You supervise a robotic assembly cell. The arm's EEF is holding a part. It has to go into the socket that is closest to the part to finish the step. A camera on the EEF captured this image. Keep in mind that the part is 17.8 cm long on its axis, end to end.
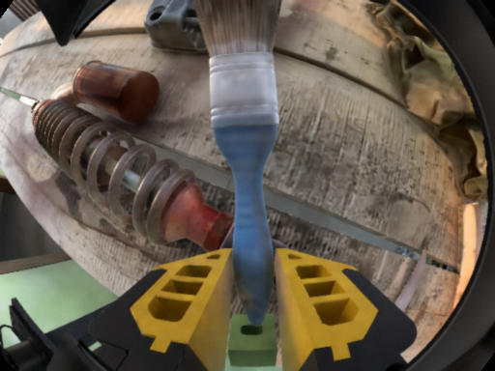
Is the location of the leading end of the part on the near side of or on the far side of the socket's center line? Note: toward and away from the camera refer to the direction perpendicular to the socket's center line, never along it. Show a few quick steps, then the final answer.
Leading end at (256, 325), socket at (251, 329)
Gap along the axis ≈ 7.5 mm
Pushed straight in, it lands at (256, 332)
Its miss has a component of 3.2 px to the near side
Scale that way ≈ 1.24 px/mm
Offset = 3.2 / 1.24 = 2.6 mm
Final answer: Near side

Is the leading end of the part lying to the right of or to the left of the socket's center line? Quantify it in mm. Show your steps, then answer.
Leading end at (256, 325), socket at (251, 329)
Gap along the axis ≈ 7.5 mm
Pushed straight in, it lands at (256, 332)
Its miss has a component of 4.9 px right
Scale that way ≈ 1.72 px/mm
Offset = 4.9 / 1.72 = 2.8 mm
Final answer: Right, 2.8 mm

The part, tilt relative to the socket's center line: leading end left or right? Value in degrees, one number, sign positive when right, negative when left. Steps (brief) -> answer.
Leading end at (256, 325)
50 mm back along its center line: (252, 248)
If it were straight, that would be at (254, 251)
The difference has a component of 1.9 px left
At about 2.26 px/mm, that's 1.9 / 2.26 = 0.8 mm
Its tail end leans asin(0.8 / 50) = 1° that way, so its leading end points right
Final answer: 1

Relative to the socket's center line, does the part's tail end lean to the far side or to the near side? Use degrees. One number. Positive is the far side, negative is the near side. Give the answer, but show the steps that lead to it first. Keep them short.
Leading end at (256, 325)
50 mm back along its center line: (252, 248)
If it were straight, that would be at (254, 251)
The difference has a component of 3.8 px to the far side
At about 1.09 px/mm, that's 3.8 / 1.09 = 3.5 mm
Its tail end leans asin(3.5 / 50) = 4° that way, so its leading end points to the near side
Final answer: 4

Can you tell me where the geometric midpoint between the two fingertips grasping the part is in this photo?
(253, 257)

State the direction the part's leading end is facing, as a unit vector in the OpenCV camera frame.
[0.06, 0.99, 0.13]

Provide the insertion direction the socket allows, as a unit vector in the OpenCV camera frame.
[0.04, 0.98, 0.20]

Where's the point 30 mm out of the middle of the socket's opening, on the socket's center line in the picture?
(250, 294)

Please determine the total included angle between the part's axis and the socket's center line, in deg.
4°
